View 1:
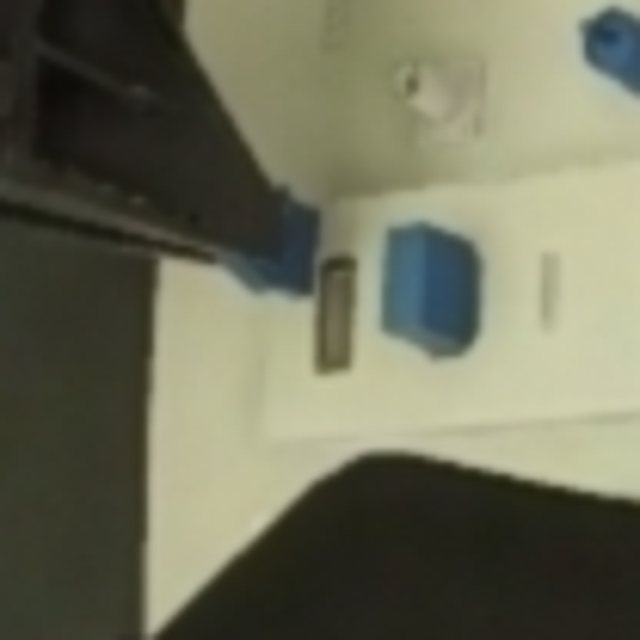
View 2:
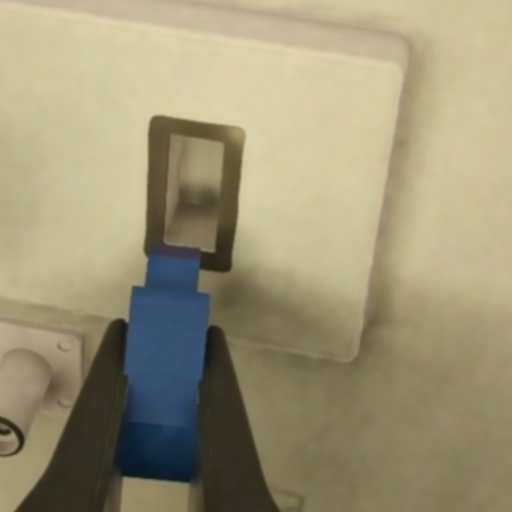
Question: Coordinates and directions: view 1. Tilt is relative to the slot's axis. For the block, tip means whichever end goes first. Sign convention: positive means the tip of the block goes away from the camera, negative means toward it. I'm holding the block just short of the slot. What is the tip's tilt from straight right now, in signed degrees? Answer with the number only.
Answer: -9

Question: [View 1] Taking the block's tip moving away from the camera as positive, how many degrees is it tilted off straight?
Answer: -9°

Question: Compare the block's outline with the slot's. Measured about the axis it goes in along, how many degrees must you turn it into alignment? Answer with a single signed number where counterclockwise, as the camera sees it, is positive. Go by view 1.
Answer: +2 degrees

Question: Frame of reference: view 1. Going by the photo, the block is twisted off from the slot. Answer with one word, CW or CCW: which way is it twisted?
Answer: CW

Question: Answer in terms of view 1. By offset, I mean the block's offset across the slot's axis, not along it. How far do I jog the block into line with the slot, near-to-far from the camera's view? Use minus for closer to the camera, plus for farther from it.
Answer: -2.6 mm

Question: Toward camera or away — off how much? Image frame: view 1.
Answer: 2.6 mm away from the camera.

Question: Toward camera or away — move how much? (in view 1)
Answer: 2.6 mm toward the camera.

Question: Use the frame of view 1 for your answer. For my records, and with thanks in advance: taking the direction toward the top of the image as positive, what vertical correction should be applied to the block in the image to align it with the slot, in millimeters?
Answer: -9.4 mm

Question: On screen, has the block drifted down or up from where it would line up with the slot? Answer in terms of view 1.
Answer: Up

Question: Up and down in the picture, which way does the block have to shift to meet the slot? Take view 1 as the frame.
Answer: Down
